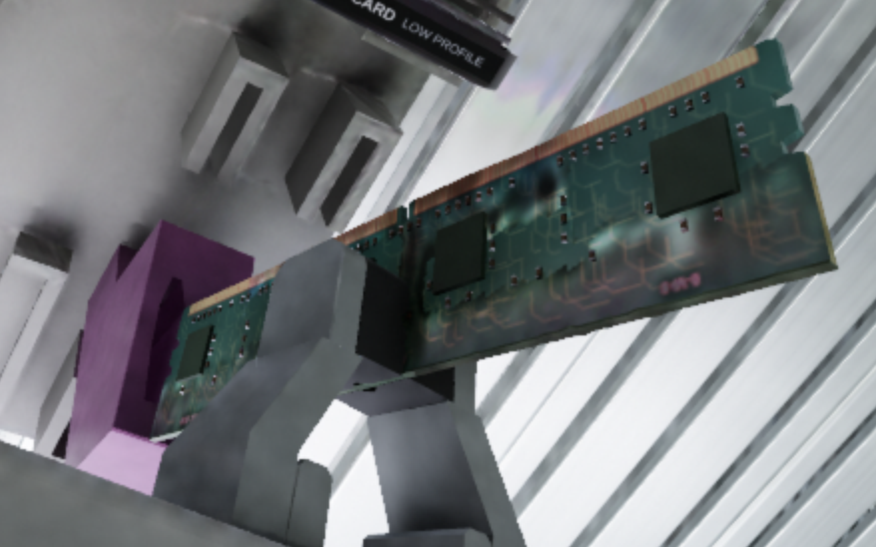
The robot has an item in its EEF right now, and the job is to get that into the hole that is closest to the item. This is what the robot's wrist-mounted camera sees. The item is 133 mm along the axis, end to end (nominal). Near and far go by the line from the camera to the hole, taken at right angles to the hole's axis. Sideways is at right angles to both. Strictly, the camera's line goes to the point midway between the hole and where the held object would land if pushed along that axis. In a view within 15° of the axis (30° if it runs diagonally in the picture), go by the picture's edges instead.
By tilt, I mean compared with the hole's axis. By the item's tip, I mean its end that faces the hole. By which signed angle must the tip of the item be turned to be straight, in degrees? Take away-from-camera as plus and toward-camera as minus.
-6°
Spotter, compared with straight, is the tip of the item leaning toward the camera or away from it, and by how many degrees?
Away from the camera, 6°
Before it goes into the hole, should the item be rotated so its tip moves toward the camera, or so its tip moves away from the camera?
It should be rotated so its tip moves toward the camera.
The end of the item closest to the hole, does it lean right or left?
It leans left.
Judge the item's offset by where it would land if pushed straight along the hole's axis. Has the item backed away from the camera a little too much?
No
